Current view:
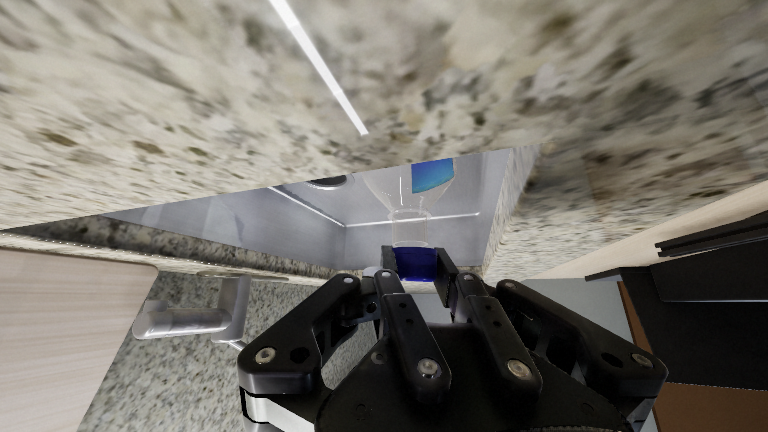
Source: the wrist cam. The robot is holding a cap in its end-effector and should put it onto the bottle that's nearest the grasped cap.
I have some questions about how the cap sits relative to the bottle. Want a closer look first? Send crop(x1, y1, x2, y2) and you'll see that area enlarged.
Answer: crop(380, 210, 480, 310)
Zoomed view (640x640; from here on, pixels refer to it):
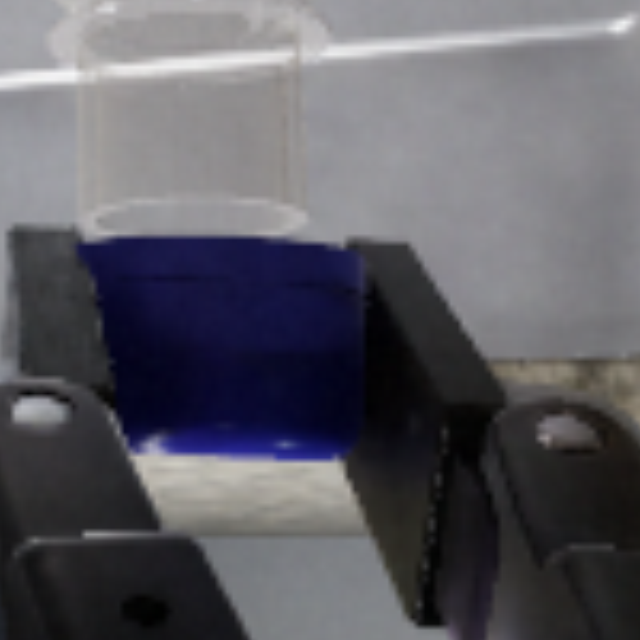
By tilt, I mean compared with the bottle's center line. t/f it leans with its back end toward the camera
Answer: false
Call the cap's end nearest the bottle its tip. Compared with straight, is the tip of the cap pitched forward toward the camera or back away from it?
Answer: The tip is pitched forward toward the camera.
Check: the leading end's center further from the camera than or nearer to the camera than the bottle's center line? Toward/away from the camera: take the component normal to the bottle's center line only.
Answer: Nearer
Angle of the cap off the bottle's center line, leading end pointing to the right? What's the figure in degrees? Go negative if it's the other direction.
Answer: 2
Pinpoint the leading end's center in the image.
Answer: (214, 253)
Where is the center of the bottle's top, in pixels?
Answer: (193, 221)
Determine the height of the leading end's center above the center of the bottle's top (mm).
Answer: 6.2
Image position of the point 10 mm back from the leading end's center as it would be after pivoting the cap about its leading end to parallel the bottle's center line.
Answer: (217, 353)
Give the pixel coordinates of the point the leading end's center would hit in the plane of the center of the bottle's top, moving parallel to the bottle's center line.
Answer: (213, 193)
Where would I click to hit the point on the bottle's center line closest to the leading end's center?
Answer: (194, 277)
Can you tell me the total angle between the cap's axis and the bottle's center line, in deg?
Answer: 5
